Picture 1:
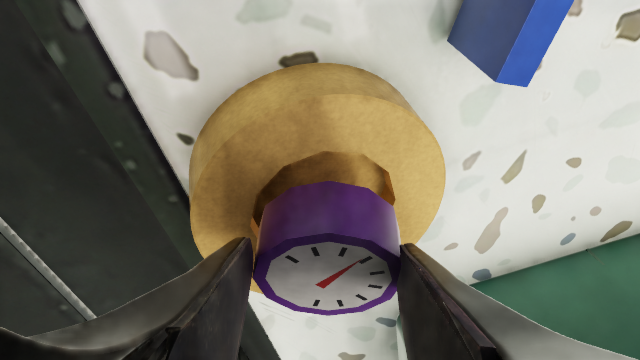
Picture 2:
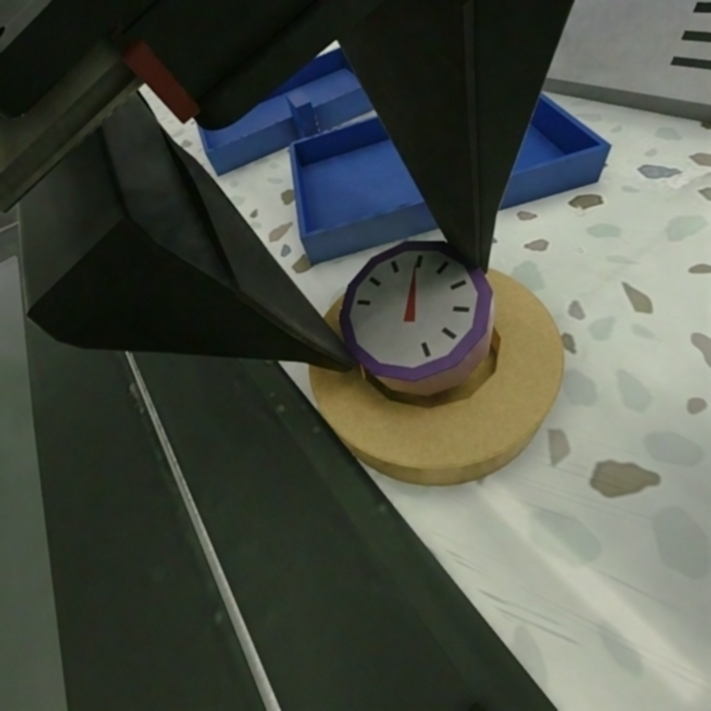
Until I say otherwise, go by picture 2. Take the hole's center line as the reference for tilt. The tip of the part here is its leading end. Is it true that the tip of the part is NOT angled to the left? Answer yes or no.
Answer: yes

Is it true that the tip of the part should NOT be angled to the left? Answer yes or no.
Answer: no

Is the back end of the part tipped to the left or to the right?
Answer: left

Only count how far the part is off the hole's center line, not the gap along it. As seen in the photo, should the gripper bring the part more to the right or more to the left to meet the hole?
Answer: It should bring it more to the right.

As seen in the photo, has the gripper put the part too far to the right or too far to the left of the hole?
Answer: It has put it too far to the left.

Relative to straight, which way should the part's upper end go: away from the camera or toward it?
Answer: Its upper end should go away from the camera.

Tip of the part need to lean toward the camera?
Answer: Yes

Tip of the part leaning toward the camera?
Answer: No
